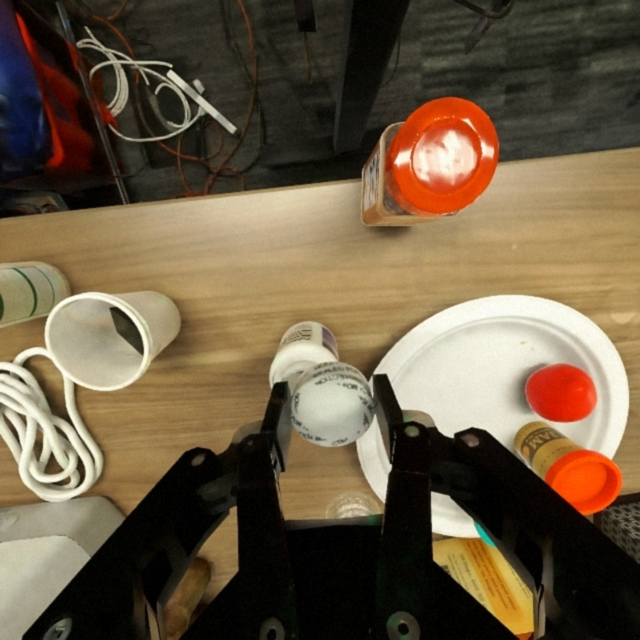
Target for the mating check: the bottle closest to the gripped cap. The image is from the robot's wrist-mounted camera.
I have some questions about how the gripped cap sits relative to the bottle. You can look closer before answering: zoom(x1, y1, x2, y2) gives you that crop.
zoom(240, 280, 430, 470)
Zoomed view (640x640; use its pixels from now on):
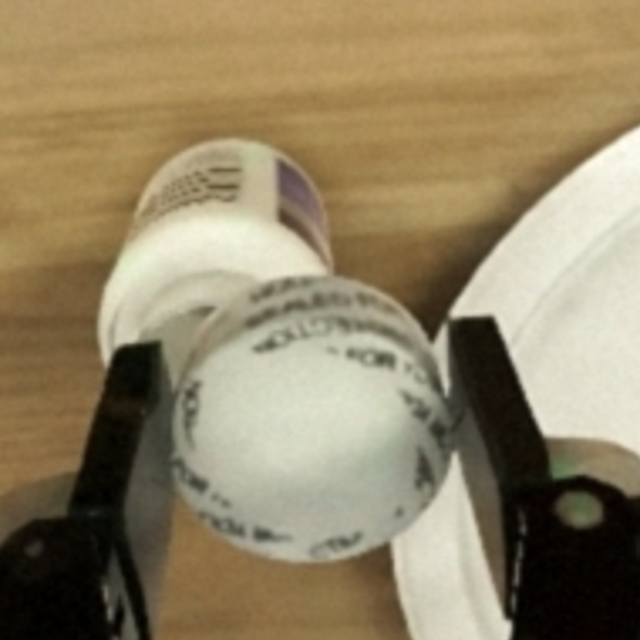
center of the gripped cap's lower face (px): (308, 384)
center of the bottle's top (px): (214, 384)
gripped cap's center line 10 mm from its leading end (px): (310, 423)
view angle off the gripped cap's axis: 33°
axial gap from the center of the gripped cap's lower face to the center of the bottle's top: 17 mm
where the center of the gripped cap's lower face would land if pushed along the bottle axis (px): (304, 335)
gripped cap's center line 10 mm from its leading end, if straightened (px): (310, 417)
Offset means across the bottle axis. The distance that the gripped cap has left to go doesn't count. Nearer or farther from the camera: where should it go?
farther
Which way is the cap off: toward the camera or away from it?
Toward the camera, 9 mm.
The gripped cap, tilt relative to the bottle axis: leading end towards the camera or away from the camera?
towards
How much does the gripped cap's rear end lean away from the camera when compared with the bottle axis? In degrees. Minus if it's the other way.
+5
